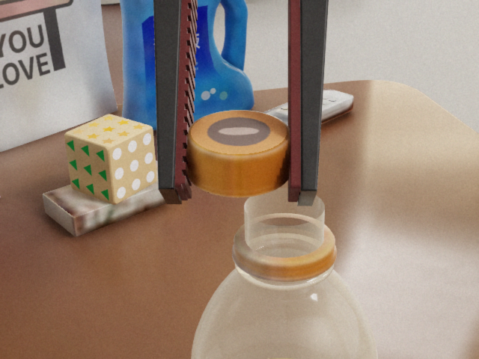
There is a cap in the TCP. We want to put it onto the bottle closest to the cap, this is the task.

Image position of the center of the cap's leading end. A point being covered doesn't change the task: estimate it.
(239, 170)
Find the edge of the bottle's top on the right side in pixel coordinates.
(335, 236)
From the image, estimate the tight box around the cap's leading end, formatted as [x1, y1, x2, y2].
[187, 145, 290, 197]
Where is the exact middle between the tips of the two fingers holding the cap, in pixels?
(238, 188)
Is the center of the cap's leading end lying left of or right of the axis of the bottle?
Left
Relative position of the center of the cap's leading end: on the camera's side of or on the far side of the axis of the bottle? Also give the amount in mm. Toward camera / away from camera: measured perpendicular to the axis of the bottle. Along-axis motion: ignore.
2.8 mm to the camera's side
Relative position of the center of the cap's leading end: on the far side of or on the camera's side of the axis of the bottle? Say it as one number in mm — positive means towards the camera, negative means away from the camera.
2.8
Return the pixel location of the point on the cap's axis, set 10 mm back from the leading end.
(238, 141)
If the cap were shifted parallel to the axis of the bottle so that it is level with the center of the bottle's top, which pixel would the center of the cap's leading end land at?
(241, 241)
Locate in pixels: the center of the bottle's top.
(284, 236)
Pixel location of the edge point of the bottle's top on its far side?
(282, 212)
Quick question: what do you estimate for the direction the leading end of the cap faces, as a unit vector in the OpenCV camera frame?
[0.01, 0.86, 0.51]
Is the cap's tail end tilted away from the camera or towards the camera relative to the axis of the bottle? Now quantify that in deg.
5° towards
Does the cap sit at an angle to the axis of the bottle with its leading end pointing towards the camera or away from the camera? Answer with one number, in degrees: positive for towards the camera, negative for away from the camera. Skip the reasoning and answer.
-5
